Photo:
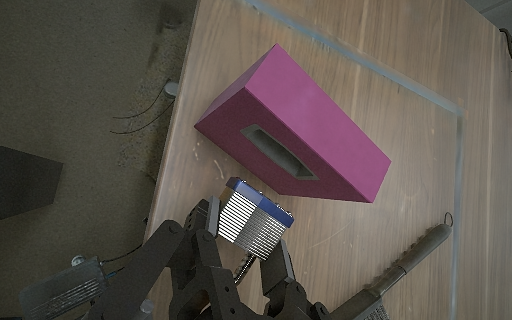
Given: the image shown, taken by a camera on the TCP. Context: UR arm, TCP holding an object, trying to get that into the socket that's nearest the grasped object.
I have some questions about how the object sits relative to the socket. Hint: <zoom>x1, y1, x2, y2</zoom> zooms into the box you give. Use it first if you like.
<zoom>230, 90, 420, 280</zoom>
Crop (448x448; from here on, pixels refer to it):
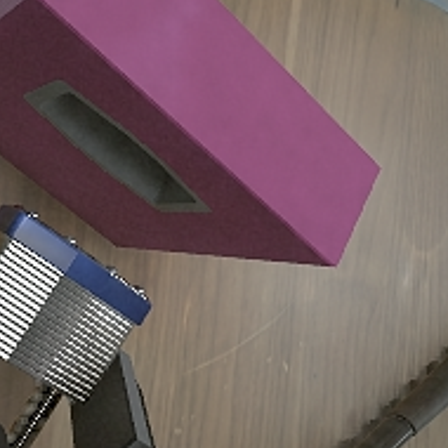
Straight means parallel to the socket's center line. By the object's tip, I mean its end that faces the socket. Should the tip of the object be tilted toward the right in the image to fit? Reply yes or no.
no
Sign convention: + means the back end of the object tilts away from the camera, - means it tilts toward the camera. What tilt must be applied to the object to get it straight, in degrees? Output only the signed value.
-9
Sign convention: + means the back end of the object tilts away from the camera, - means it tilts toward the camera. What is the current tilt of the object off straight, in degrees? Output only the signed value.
+9
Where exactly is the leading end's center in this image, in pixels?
(82, 246)
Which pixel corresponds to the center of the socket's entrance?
(116, 153)
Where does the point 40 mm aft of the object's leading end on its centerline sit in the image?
(7, 361)
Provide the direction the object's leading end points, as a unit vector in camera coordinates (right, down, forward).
[0.55, -0.82, 0.16]
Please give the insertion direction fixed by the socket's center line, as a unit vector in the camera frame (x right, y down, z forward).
[0.52, -0.80, 0.31]
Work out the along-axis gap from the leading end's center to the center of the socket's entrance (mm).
31.7 mm
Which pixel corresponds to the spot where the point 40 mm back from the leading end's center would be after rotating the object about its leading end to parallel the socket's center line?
(10, 365)
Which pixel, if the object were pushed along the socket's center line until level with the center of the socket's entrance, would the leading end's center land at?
(132, 163)
